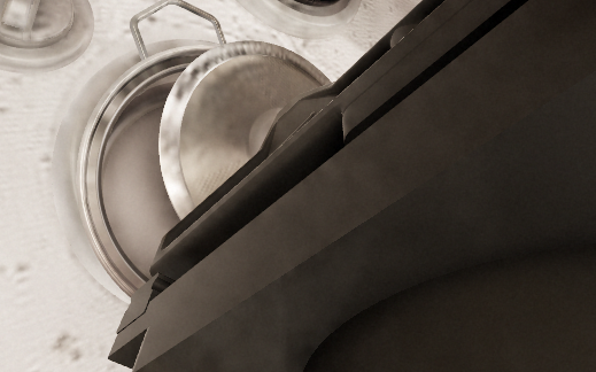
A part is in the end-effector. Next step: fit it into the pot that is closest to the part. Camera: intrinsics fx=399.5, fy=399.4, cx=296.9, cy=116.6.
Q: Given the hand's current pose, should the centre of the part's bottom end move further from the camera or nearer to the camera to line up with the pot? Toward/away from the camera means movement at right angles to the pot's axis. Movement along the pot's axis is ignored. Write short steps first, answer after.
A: Leading end at [280, 151], pot at [235, 172]
Gap along the axis ≈ 2.4 mm
Pushed straight in, it lands at [276, 152]
Its miss has a component of 45.7 px further from the camera
Scale that way ≈ 2.22 px/mm
Offset = 45.7 / 2.22 = 20.6 mm
So: Nearer

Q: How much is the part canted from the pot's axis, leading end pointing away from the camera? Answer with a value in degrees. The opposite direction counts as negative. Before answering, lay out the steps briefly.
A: Leading end at [280, 151]
10 mm back along its center line: [294, 144]
If it were straight, that would be at [294, 144]
The difference has a component of 0.1 px nearer to the camera
At about 2.07 px/mm, that's 0.1 / 2.07 = 0.0 mm
Its back end leans asin(0.0 / 10) = 0° that way
So: 0
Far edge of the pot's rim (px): [324, 132]
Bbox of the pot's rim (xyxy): [86, 49, 336, 322]
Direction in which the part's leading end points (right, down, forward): [-0.58, 0.30, 0.75]
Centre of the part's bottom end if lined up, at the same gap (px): [238, 171]
